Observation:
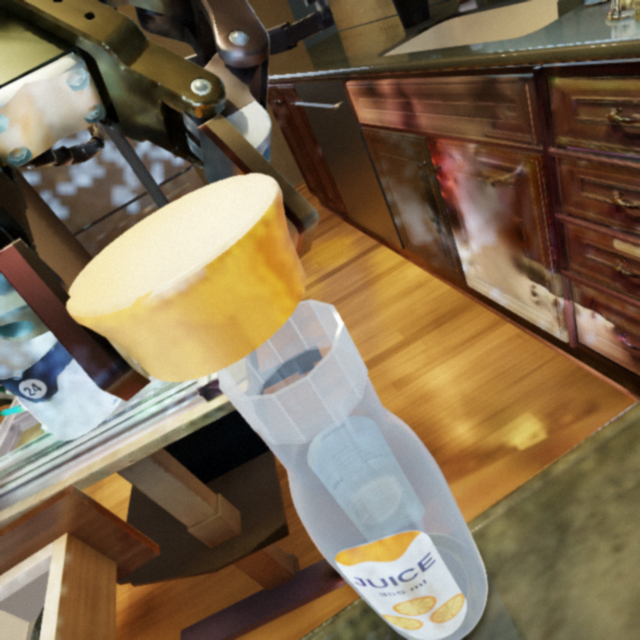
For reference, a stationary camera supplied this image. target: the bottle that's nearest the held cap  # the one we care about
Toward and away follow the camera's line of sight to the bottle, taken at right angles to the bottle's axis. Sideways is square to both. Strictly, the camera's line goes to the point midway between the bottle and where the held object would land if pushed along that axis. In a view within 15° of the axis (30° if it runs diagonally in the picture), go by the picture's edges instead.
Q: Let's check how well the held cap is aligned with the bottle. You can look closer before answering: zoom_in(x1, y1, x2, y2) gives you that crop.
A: zoom_in(70, 180, 420, 530)
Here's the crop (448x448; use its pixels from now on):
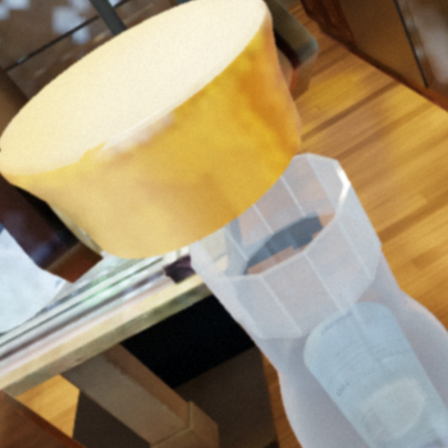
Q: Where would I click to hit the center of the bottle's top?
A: [266, 211]
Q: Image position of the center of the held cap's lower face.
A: [197, 170]
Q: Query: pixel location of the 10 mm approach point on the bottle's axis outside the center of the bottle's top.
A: [245, 179]
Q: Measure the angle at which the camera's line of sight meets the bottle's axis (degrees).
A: 57
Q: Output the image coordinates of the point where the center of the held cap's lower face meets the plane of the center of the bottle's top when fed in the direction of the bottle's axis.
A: [251, 245]
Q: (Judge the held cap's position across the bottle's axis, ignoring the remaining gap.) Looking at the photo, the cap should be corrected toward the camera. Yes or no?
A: No
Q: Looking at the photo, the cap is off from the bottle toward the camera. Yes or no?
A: Yes
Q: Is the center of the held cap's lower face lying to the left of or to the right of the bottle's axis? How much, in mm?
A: 7 mm left
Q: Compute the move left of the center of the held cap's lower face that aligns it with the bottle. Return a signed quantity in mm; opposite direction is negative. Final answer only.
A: -7
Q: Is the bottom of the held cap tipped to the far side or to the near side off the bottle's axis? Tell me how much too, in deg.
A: 0°
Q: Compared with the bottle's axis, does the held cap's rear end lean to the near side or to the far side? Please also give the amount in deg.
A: 0°
